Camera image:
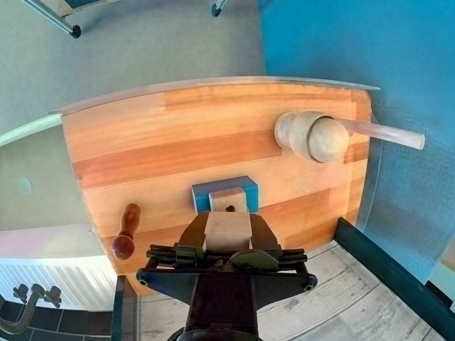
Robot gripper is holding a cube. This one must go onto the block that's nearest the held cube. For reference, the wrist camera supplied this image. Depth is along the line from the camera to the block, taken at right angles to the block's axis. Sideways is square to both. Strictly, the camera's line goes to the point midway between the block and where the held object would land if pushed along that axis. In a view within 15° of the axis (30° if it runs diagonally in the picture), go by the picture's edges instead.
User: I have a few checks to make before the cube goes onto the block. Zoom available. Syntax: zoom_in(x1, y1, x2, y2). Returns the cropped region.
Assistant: zoom_in(170, 160, 270, 260)
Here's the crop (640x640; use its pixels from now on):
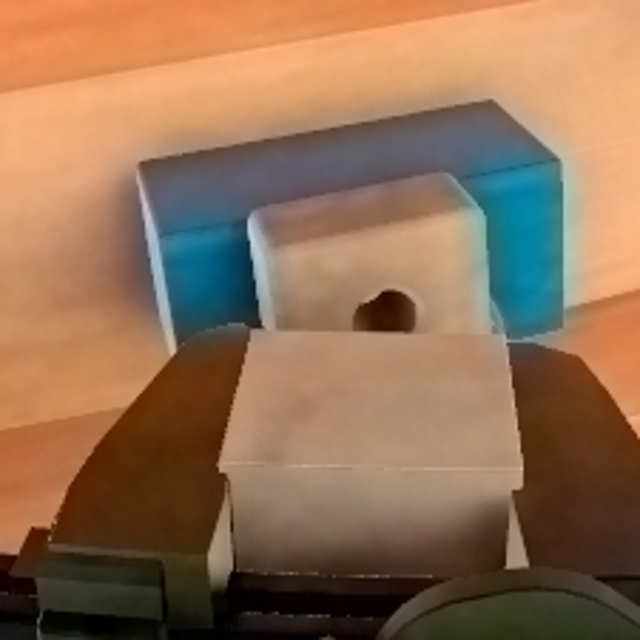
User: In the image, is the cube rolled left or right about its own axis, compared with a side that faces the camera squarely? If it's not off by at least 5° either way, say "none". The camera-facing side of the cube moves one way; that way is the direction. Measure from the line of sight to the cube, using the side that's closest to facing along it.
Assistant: none
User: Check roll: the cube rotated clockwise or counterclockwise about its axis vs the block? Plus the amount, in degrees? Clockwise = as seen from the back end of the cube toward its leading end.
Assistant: clockwise, 6°
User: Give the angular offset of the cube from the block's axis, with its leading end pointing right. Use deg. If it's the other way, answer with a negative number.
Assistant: 15
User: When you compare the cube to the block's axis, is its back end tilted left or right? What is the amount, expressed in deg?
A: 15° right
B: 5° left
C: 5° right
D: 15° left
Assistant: D
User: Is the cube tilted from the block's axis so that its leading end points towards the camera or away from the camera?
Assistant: away
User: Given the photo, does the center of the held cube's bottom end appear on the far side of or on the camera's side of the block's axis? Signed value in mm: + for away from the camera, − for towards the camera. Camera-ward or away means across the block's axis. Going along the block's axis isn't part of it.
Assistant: 0.1
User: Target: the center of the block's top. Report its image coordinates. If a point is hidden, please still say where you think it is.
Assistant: (387, 324)
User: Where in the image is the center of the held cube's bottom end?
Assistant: (377, 435)
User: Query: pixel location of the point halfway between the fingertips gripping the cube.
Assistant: (378, 424)
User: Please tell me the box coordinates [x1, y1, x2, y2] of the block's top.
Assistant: [264, 205, 496, 437]
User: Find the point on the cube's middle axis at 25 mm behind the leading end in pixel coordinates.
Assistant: (370, 560)
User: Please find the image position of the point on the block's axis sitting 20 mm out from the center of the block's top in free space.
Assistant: (435, 401)
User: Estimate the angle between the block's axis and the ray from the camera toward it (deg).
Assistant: 34°
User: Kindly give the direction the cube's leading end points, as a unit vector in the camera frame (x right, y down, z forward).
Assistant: [0.04, -0.27, 0.96]
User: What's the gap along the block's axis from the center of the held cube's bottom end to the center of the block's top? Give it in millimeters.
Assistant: 20.0 mm
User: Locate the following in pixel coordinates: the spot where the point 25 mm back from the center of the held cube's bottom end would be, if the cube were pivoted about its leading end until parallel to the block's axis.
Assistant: (444, 560)
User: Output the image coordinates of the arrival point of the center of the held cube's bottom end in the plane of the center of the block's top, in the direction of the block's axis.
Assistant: (335, 354)
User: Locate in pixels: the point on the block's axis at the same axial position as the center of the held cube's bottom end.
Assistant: (435, 401)
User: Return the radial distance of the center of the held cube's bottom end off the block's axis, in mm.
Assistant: 8.1 mm
